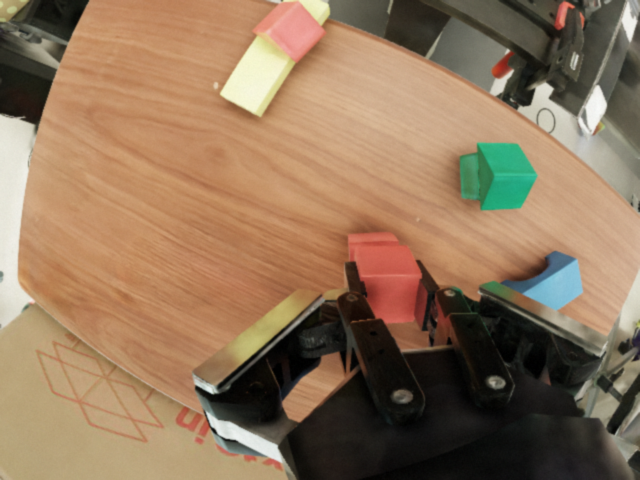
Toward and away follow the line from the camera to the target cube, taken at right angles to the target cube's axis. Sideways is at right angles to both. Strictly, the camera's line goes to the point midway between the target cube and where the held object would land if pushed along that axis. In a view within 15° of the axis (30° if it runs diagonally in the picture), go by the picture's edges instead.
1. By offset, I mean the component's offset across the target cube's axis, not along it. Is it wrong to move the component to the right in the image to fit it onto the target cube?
Yes
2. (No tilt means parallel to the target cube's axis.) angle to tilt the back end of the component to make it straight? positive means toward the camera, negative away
+15°
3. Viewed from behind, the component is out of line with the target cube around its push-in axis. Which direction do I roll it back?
Counterclockwise
